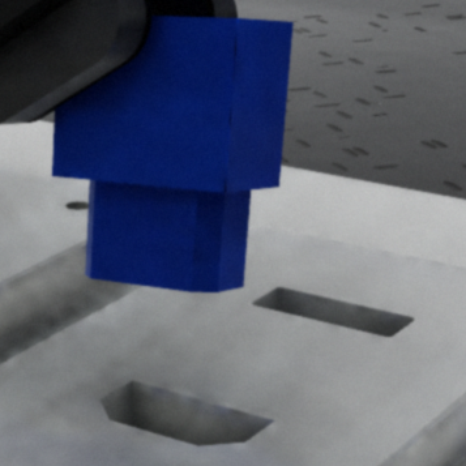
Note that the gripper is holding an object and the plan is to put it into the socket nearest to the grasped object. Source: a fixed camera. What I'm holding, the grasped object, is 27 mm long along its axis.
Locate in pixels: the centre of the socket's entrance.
(178, 414)

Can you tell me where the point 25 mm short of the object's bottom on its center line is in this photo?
(173, 35)

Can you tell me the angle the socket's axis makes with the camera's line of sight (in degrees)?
65°

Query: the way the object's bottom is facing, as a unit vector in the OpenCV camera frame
[-0.04, 0.94, 0.33]

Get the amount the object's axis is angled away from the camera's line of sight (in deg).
82°

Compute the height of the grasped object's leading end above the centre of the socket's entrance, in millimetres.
14.4 mm

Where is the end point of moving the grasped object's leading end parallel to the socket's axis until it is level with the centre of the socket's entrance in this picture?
(155, 403)

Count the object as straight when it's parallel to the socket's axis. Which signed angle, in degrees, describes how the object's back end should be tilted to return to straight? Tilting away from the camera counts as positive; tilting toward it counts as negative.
-13°

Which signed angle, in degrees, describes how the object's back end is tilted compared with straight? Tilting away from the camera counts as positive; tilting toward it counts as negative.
+13°

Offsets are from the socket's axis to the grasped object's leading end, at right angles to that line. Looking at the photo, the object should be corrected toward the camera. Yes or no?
Yes

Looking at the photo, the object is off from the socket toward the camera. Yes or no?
No

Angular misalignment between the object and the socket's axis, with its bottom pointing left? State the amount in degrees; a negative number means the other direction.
+2

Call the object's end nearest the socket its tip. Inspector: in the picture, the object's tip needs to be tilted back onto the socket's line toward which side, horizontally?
Right
